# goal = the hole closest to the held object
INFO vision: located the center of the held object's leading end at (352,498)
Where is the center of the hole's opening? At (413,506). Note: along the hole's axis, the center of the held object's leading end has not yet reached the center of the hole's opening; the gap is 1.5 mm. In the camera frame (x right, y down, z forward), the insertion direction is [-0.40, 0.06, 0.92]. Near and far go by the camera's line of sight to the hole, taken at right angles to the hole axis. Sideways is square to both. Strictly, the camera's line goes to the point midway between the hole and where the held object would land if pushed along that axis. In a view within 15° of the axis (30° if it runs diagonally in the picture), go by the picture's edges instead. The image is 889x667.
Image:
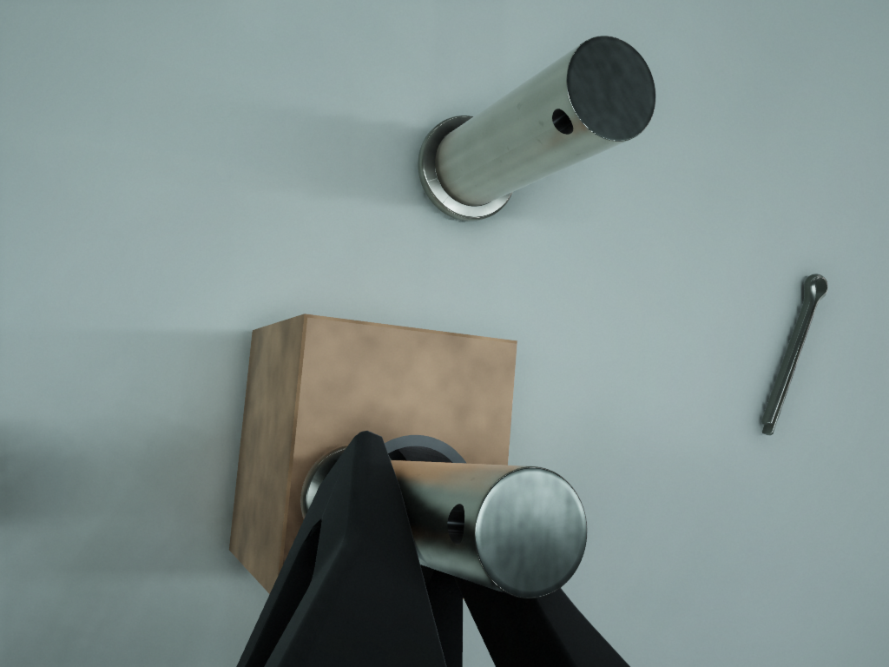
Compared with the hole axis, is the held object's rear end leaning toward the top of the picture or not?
Yes

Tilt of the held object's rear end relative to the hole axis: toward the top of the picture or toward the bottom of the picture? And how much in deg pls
Up, 4°

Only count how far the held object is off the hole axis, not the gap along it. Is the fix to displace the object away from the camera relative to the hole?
Yes

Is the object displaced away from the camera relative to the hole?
No

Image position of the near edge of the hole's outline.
(360,486)

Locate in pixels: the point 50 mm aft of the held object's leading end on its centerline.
(479,521)

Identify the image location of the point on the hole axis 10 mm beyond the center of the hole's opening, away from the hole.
(435,514)

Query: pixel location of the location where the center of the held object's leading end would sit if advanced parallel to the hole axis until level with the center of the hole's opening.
(349,497)

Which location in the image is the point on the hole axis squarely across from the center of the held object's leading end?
(416,507)
